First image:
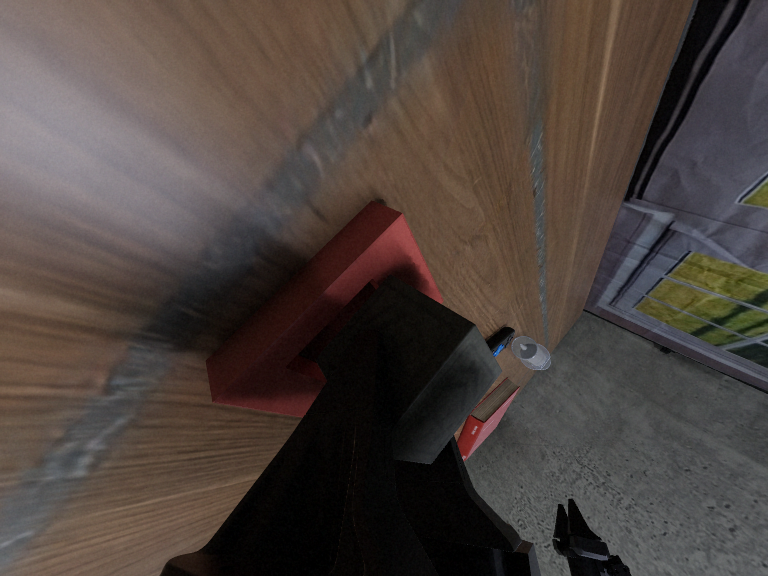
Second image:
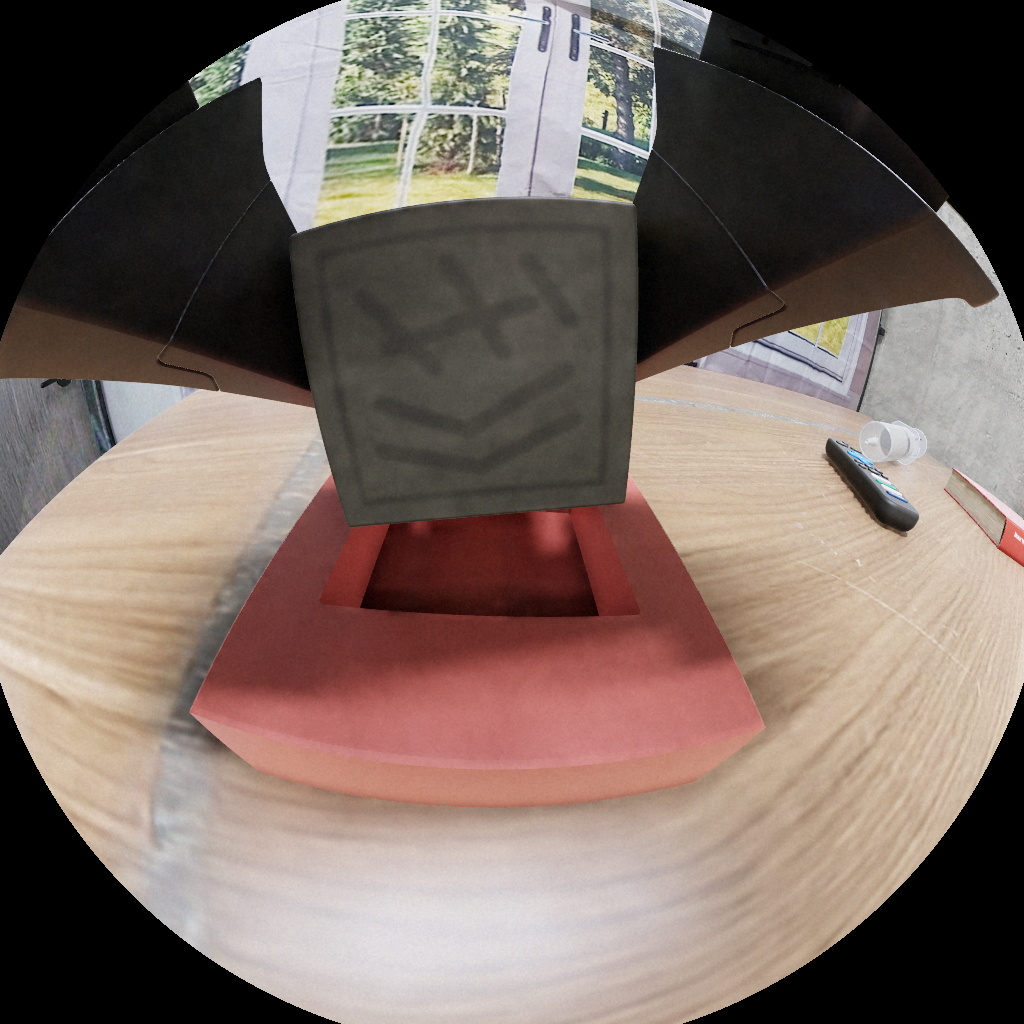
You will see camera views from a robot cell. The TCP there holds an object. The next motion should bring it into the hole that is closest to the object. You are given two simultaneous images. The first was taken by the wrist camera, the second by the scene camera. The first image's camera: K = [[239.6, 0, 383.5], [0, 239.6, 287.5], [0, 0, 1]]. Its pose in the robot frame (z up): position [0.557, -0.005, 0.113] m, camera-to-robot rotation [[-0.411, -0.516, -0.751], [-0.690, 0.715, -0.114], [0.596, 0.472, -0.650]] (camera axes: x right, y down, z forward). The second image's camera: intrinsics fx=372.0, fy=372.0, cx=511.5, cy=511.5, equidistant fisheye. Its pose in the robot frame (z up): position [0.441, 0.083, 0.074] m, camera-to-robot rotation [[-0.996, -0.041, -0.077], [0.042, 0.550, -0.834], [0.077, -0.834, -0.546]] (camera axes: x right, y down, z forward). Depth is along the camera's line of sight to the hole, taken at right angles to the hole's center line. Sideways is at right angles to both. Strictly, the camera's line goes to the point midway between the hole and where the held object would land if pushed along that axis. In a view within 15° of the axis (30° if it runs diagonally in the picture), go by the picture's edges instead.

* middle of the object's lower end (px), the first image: (380, 336)
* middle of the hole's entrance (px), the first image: (358, 341)
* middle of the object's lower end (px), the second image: (483, 455)
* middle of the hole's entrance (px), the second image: (482, 513)
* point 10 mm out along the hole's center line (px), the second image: (484, 474)
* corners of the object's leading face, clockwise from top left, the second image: (400, 429), (564, 415), (626, 505), (347, 529)
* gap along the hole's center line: 9.3 mm
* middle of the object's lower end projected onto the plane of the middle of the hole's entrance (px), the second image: (481, 488)
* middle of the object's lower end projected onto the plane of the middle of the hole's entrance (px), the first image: (371, 327)
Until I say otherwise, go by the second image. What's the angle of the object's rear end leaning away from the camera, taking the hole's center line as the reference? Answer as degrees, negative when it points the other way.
2
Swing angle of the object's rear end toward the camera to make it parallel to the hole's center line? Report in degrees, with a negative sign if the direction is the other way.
2
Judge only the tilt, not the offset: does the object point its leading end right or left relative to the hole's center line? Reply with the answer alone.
right
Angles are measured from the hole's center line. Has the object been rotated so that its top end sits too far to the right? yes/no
no
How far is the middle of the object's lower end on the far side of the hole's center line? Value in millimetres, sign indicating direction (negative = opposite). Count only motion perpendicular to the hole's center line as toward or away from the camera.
11.3
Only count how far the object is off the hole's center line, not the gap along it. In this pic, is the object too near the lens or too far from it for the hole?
Too far
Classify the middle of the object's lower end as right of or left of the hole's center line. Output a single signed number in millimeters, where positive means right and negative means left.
-0.5
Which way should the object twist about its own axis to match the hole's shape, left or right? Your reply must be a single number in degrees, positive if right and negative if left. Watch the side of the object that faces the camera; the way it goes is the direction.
-2
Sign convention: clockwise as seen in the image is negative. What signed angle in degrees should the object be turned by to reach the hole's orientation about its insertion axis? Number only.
-2
